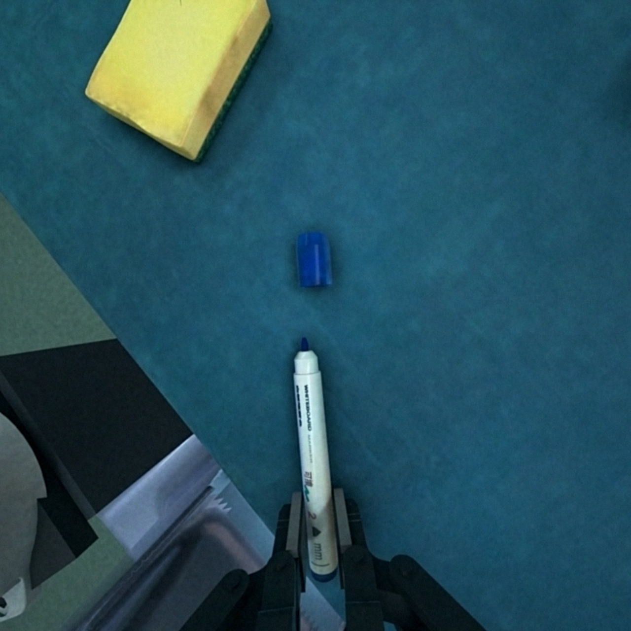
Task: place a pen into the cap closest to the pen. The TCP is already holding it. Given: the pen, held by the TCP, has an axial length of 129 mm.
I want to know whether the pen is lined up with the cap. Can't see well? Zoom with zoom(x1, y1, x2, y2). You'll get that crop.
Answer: zoom(220, 280, 350, 410)
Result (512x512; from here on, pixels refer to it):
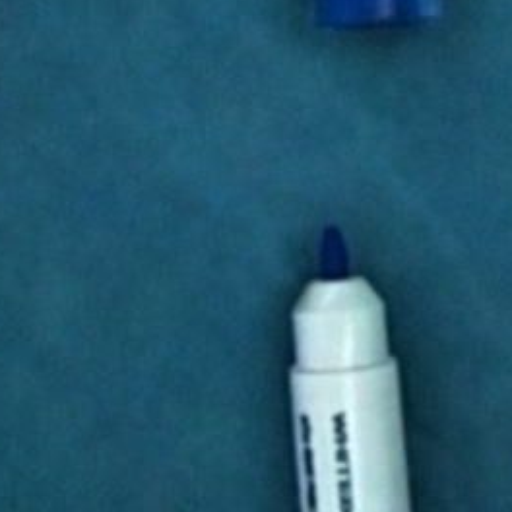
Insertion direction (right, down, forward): [-0.08, -1.00, -0.05]
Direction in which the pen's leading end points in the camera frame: [-0.09, -0.99, 0.06]
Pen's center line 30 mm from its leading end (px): (349, 432)
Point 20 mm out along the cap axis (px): (387, 161)
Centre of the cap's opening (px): (377, 25)

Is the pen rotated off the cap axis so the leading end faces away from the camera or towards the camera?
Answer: Away

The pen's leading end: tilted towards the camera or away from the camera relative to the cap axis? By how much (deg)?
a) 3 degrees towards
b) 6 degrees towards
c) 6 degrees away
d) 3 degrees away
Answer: c
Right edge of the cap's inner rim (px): (424, 22)

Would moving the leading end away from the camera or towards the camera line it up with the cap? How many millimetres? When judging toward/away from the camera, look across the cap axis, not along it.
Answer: Hard to tell from this view: probably between 5.0 mm towards and 15.0 mm away. A closer look or another angle would help.
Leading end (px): (330, 225)
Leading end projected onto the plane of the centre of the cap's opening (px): (315, 30)
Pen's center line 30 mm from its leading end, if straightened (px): (346, 426)
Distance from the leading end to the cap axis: 9.0 mm
